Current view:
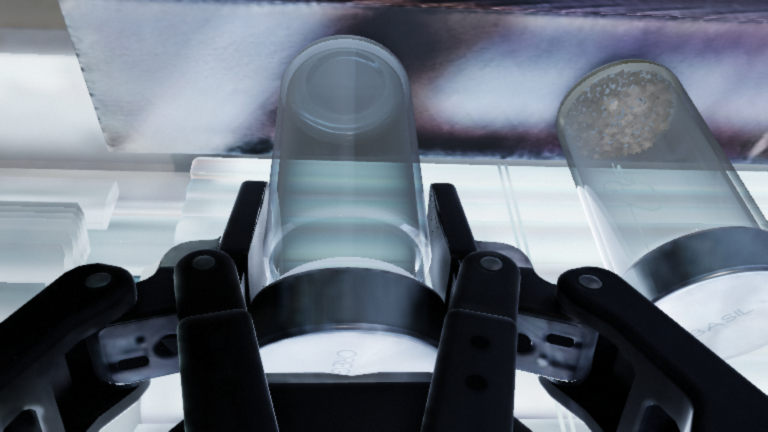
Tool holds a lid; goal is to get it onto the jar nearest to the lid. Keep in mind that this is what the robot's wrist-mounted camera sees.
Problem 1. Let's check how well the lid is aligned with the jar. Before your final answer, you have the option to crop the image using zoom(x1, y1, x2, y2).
zoom(160, 72, 520, 432)
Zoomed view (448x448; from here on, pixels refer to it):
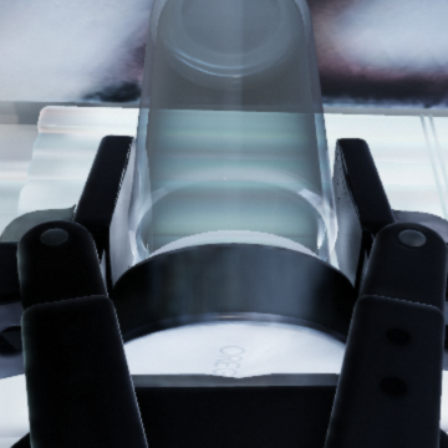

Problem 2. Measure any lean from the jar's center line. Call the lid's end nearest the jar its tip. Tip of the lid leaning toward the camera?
Yes

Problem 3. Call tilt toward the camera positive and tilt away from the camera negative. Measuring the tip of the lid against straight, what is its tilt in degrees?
+9°

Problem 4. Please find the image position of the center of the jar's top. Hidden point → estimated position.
(232, 293)

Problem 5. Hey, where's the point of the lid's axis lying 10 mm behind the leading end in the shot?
(233, 353)

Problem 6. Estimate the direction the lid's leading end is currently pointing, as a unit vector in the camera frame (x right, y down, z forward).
[-0.02, -0.83, 0.56]

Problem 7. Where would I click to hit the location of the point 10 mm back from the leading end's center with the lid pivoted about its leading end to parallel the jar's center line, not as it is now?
(234, 349)

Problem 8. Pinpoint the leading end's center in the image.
(234, 301)

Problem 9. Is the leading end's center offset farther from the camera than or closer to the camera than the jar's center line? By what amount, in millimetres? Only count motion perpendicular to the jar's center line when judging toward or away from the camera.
3.4 mm closer

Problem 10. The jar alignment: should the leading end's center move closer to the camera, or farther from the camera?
farther

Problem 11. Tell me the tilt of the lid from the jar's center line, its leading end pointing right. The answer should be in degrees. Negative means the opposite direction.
1

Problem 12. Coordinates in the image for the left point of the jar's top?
(130, 295)

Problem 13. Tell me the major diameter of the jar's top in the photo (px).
204

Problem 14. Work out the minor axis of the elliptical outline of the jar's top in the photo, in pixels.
116

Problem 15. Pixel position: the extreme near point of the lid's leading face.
(234, 241)

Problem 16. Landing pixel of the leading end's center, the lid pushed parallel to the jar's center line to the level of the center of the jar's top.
(234, 283)
